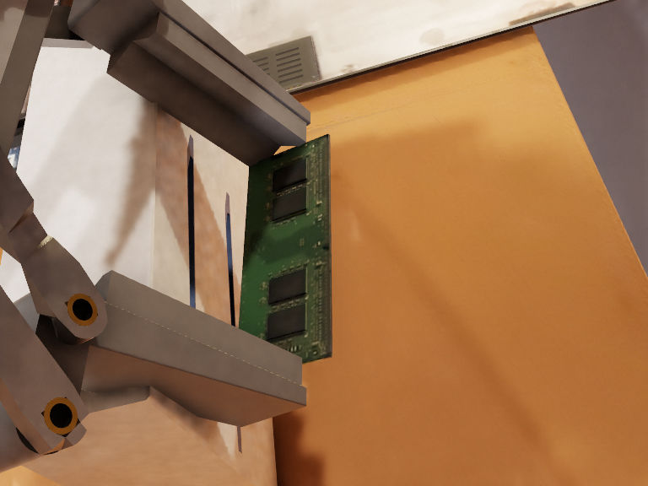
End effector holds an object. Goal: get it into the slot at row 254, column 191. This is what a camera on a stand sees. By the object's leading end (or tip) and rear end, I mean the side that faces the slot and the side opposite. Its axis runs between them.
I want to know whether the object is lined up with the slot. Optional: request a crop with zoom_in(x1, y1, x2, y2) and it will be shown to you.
zoom_in(80, 50, 480, 450)
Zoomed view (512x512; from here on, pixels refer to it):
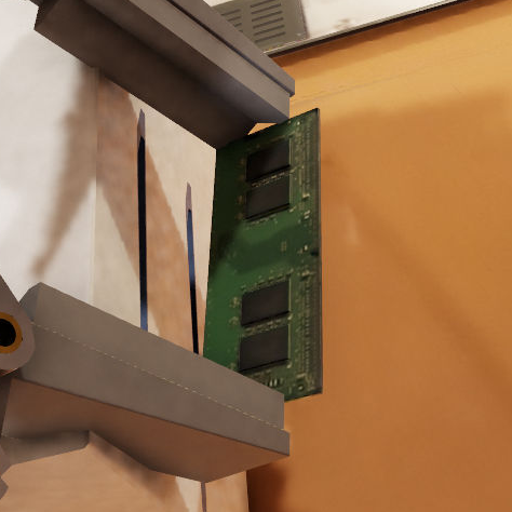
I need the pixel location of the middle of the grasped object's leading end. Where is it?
[208, 272]
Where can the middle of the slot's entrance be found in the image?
[142, 262]
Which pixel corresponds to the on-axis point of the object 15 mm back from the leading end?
[265, 254]
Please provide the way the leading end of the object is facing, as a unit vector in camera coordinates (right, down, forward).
[-0.86, 0.28, 0.43]
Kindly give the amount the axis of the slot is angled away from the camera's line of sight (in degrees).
71
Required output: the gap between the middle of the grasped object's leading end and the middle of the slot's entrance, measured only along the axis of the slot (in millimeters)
11
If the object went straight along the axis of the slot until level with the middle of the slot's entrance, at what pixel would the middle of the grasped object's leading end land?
[164, 284]
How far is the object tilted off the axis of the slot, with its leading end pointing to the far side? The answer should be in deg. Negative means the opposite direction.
16
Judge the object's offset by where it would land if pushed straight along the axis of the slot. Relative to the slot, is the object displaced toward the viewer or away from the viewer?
Away from the viewer
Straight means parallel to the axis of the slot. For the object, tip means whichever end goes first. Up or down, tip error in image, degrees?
Down 3°
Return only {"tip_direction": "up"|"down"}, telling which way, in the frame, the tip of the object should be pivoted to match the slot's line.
{"tip_direction": "up"}
